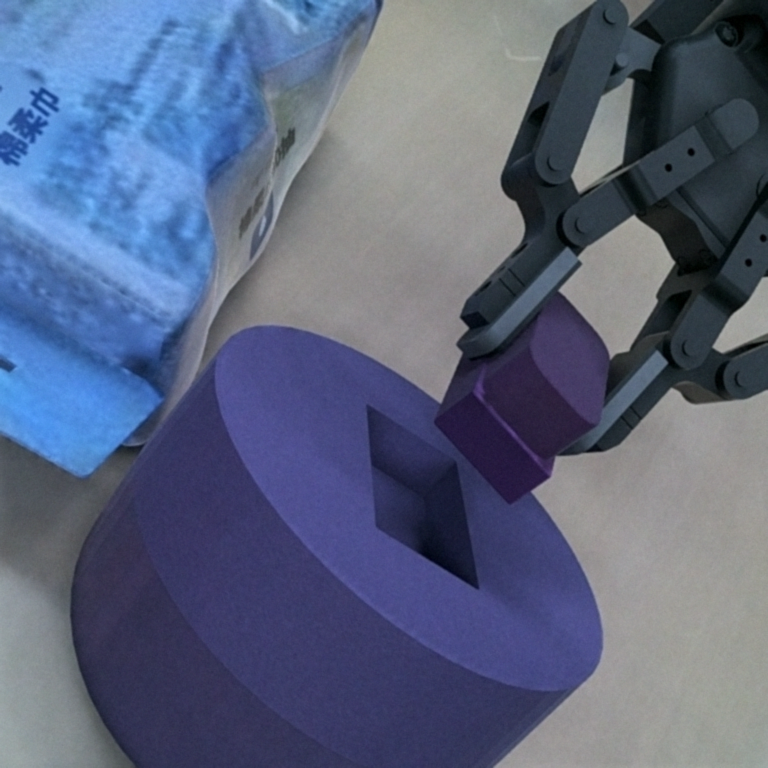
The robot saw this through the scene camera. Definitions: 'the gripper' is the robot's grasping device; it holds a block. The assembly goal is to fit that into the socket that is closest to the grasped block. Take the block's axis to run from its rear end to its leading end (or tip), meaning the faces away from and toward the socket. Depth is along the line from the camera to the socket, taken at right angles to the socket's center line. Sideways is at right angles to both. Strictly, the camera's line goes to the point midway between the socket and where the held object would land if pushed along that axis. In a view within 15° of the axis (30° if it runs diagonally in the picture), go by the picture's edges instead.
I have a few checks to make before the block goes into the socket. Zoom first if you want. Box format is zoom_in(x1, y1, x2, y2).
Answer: zoom_in(240, 280, 690, 730)
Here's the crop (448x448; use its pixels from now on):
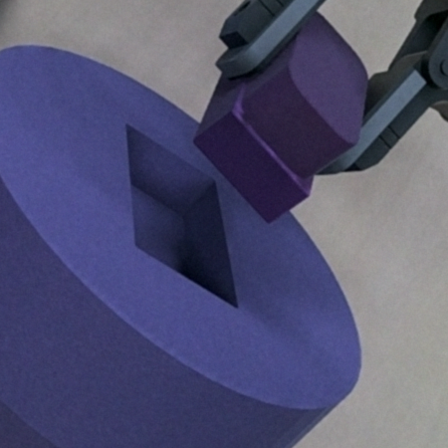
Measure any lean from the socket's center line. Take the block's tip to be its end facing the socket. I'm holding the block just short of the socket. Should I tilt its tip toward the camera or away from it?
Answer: Toward the camera.
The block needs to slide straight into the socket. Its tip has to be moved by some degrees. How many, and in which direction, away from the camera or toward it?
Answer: 3.8 degrees, toward the camera.
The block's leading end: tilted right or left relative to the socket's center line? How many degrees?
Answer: Left, 10.0°
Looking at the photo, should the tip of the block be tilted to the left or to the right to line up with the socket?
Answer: To the right.
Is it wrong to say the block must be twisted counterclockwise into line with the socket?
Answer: No
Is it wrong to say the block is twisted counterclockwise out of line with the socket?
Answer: Yes
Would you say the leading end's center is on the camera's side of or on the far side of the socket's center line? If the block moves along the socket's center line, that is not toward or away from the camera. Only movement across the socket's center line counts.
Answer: Far side
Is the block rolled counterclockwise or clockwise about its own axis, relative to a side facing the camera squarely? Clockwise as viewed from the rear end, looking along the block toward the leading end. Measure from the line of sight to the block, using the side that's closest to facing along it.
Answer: Counterclockwise
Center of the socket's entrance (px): (178, 210)
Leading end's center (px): (246, 135)
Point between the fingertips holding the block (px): (290, 102)
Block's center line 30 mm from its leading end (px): (326, 75)
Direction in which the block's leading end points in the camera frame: [-0.71, 0.57, 0.42]
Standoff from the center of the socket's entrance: 0.030 m
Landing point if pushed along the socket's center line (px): (182, 206)
